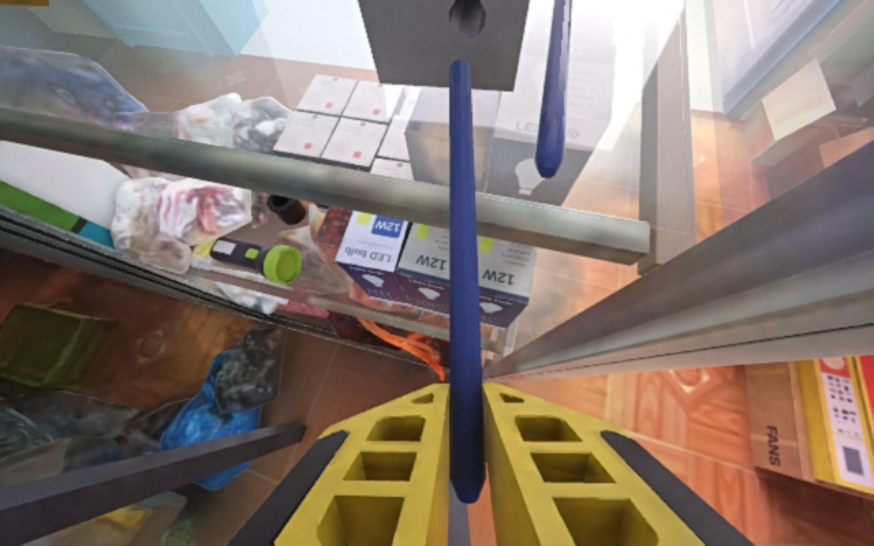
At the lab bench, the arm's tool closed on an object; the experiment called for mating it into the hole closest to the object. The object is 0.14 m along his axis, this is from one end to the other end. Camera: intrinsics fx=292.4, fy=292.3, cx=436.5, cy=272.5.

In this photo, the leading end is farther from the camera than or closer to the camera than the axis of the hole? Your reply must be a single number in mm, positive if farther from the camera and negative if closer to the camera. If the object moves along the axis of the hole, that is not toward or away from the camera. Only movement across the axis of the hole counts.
4.9
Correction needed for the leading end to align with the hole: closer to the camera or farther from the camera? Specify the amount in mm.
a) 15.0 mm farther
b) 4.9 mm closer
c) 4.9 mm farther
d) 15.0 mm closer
b
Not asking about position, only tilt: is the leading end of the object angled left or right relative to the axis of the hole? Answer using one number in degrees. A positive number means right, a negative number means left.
-12
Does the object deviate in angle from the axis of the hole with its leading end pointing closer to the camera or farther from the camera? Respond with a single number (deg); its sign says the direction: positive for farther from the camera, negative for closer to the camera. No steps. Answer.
-9
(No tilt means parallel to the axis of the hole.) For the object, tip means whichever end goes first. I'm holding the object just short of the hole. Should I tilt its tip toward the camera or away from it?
Away from the camera.
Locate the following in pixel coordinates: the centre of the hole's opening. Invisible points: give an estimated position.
[467, 18]
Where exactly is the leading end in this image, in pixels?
[459, 69]
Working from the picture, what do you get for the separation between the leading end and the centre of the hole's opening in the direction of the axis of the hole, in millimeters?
20.0
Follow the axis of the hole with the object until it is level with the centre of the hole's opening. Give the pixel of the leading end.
[468, 34]
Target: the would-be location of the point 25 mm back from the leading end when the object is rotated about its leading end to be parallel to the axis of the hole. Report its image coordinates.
[448, 120]
